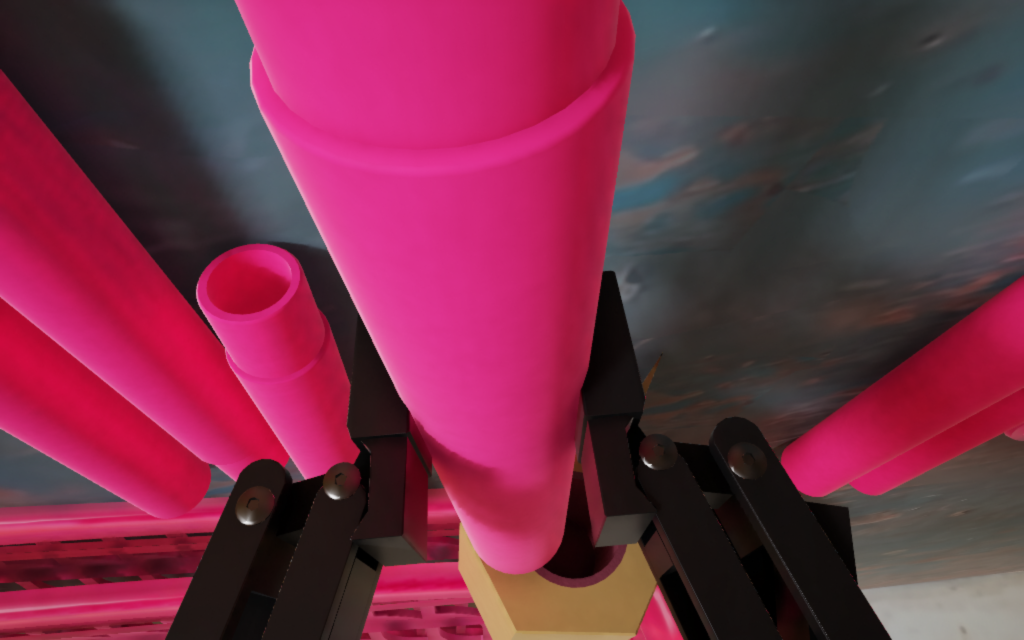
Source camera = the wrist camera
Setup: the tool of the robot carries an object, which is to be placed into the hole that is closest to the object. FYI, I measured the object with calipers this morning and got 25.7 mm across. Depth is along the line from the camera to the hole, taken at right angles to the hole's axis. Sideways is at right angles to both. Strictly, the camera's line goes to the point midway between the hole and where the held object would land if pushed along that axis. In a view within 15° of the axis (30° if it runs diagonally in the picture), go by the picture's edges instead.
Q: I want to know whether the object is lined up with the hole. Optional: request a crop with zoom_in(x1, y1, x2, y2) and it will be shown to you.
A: zoom_in(320, 230, 730, 640)
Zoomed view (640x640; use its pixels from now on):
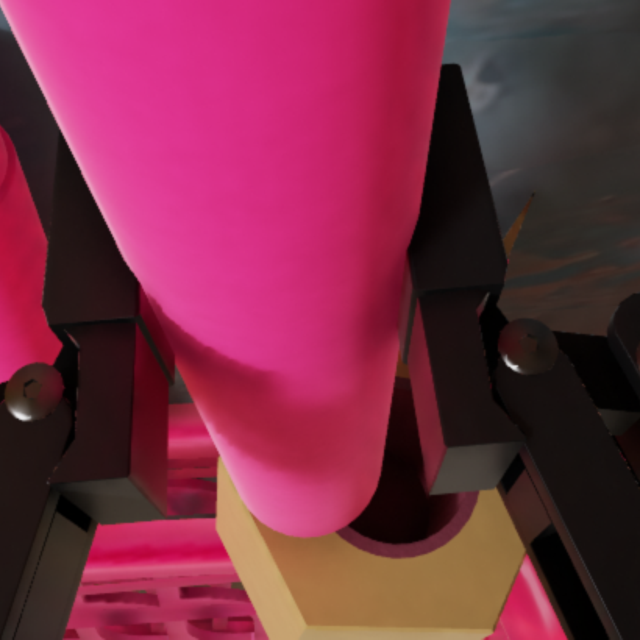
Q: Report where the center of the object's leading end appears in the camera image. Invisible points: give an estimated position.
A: (306, 457)
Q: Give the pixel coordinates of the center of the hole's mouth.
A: (392, 462)
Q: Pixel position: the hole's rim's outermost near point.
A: (362, 535)
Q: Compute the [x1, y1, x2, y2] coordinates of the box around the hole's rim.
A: [316, 387, 468, 543]
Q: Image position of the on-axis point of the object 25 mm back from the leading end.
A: (300, 419)
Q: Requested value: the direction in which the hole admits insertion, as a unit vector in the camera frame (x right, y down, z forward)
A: [-0.08, 0.56, 0.83]
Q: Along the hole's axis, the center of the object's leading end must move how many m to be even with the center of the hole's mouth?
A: 0.002 m
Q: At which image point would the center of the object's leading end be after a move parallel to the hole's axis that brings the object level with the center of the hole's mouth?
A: (305, 460)
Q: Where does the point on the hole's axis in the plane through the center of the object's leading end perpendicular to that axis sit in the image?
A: (394, 459)
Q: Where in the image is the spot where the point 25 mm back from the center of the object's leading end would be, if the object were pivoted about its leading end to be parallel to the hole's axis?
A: (320, 411)
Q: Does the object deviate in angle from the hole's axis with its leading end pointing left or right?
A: Right
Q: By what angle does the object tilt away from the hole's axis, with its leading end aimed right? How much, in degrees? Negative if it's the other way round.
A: 5
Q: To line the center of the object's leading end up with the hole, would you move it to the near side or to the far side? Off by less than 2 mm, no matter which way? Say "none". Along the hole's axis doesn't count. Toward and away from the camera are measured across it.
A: Far side
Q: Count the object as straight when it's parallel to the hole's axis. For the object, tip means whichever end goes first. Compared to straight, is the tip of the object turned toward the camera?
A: No
